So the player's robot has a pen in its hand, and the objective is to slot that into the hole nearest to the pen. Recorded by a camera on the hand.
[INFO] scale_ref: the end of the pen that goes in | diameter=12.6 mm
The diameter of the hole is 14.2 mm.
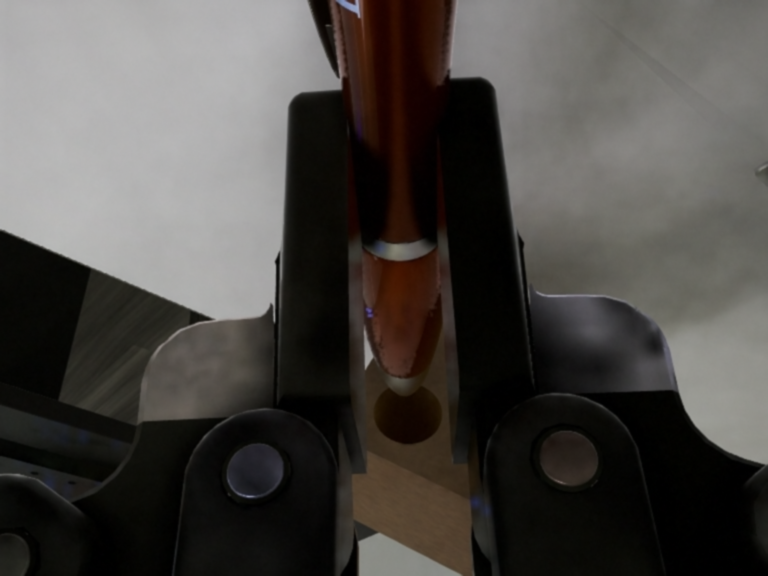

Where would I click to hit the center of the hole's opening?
(407, 412)

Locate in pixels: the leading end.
(404, 387)

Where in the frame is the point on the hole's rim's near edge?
(407, 444)

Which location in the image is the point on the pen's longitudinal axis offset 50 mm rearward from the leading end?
(398, 235)

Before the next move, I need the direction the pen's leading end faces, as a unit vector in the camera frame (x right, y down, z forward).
[0.04, 0.51, 0.86]

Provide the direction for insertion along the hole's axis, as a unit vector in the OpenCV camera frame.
[0.02, 0.60, 0.80]

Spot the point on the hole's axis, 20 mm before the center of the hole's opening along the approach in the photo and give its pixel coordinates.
(408, 361)

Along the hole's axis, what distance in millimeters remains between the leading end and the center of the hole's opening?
17.2 mm

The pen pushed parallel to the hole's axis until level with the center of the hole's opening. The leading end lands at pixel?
(404, 430)

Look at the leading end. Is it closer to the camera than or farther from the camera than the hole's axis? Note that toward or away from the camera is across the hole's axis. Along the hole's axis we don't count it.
Closer

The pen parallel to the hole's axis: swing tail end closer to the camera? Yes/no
No

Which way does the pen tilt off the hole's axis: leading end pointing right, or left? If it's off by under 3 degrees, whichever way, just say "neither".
neither

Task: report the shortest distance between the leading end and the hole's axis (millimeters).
4.0 mm
